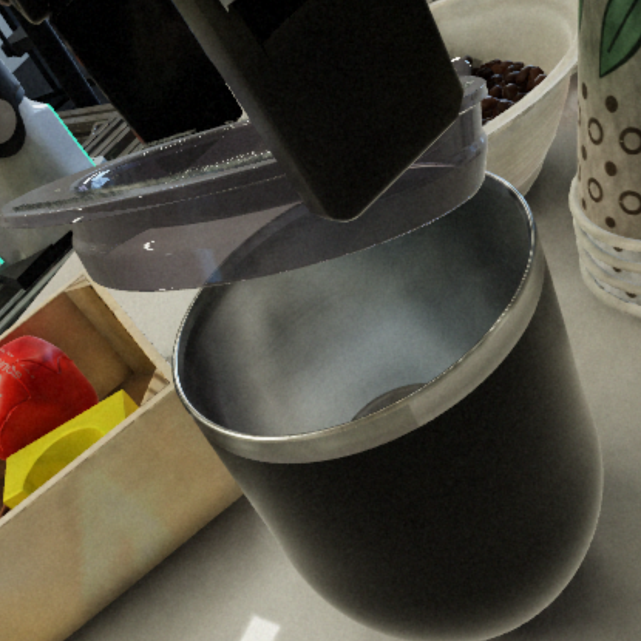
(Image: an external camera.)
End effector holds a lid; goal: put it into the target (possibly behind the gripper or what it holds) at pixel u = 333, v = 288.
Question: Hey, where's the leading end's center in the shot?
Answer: [276, 220]

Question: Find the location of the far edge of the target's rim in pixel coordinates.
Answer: [292, 210]

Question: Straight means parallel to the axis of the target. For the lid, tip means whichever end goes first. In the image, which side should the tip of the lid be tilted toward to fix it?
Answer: Right

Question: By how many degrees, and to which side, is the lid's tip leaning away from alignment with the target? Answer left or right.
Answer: 16 degrees, left

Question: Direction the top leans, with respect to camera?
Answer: Away from the camera.

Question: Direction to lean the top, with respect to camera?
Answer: Toward the camera.

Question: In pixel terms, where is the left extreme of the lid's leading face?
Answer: [86, 268]

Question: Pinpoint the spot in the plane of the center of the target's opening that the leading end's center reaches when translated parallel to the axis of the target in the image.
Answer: [317, 299]

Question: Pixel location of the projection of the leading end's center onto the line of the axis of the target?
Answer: [294, 208]

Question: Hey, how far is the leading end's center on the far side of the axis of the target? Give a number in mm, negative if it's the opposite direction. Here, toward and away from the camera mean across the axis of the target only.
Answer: -0.5

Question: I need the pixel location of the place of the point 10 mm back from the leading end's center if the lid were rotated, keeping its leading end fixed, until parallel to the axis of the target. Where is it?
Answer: [251, 173]

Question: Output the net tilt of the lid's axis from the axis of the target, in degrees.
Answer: 22 degrees
